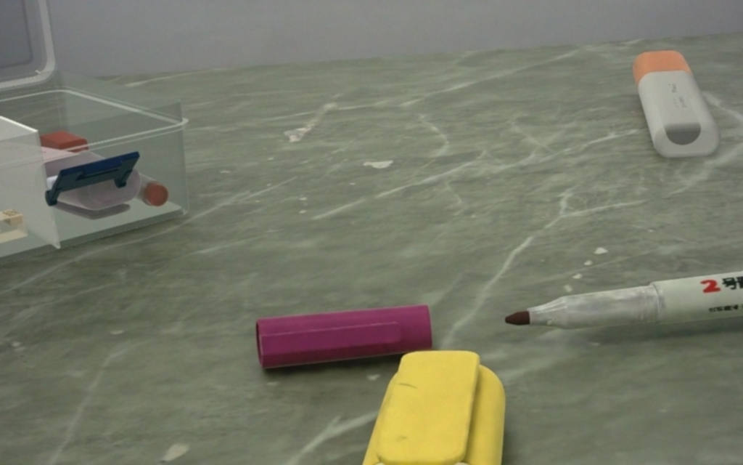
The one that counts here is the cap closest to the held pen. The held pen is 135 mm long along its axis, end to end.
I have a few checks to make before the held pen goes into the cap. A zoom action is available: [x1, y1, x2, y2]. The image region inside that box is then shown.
[320, 165, 620, 465]
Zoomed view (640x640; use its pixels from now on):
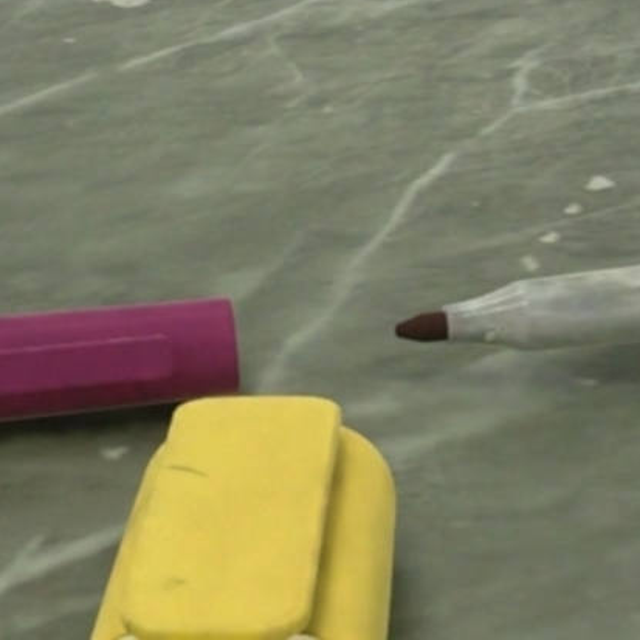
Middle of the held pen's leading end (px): (394, 331)
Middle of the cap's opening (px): (234, 345)
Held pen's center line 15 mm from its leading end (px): (531, 316)
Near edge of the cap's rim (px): (236, 345)
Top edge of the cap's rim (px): (229, 303)
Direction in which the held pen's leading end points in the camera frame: [-0.99, 0.11, -0.01]
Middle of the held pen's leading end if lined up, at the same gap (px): (388, 330)
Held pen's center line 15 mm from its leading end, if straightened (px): (531, 317)
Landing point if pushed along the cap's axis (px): (237, 347)
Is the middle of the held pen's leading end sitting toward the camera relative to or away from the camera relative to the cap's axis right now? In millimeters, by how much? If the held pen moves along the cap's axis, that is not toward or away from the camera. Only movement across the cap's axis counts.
Hard to tell from this view: probably between 13.0 mm toward and 1.0 mm toward. A closer look or another angle would help.
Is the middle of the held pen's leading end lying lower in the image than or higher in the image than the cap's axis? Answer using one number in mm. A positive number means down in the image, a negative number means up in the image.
0.2
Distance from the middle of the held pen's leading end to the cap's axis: 5.2 mm
